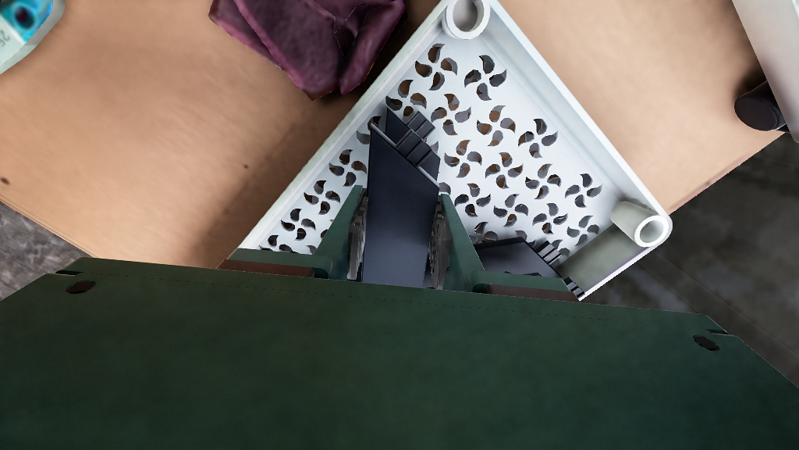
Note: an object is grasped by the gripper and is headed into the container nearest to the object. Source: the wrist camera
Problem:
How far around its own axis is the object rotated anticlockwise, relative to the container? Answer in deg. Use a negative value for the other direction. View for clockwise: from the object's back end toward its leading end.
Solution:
0
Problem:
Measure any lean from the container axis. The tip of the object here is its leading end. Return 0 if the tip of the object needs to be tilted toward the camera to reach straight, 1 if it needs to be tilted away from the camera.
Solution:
1
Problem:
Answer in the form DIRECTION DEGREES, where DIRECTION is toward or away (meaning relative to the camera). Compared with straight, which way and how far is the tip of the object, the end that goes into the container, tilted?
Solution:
toward 5
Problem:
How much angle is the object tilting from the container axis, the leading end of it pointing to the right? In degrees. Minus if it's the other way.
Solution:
1
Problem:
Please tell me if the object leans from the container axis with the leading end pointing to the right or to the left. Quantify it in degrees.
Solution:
right, 1°
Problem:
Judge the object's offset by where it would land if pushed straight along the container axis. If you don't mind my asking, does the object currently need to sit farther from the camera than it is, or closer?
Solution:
closer
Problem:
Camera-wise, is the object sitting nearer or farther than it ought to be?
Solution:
farther
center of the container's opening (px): [389, 298]
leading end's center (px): [388, 313]
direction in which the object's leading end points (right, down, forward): [0.01, -0.50, 0.86]
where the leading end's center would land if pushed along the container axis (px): [389, 300]
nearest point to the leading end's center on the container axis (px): [389, 310]
